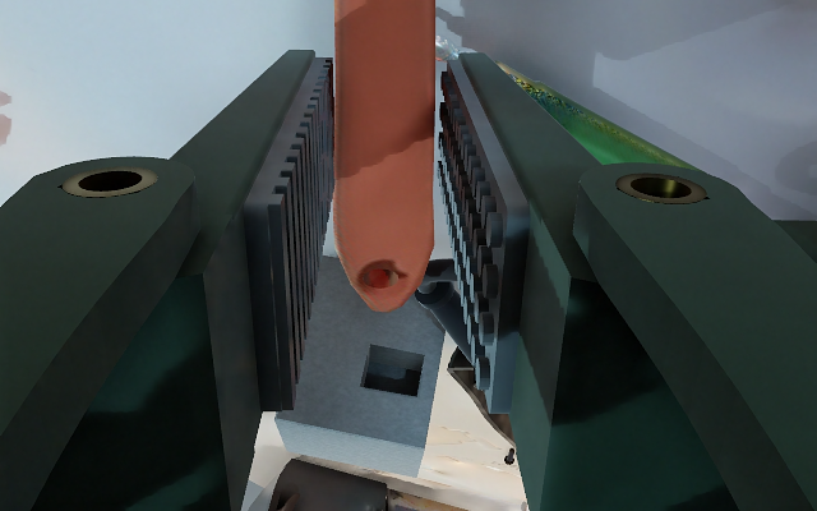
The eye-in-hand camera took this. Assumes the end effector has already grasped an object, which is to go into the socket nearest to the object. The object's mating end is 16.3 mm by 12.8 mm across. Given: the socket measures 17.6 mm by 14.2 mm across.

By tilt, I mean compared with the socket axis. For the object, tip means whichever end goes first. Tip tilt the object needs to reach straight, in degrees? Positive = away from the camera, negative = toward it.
+5°
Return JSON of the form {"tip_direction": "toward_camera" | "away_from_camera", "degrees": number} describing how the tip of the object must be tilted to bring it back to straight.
{"tip_direction": "away_from_camera", "degrees": 5}
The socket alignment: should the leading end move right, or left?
Right
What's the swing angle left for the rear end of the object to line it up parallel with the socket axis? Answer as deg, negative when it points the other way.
+1
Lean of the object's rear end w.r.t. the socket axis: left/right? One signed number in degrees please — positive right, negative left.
+1
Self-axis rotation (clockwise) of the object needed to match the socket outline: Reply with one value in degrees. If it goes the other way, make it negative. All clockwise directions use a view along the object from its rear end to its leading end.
+12
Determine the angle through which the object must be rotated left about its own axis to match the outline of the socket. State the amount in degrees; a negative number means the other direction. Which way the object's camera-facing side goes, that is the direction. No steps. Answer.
+12
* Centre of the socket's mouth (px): [392, 370]
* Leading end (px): [383, 289]
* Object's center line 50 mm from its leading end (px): [393, 146]
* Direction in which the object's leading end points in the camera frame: [-0.07, 0.56, 0.83]
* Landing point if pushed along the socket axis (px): [379, 369]
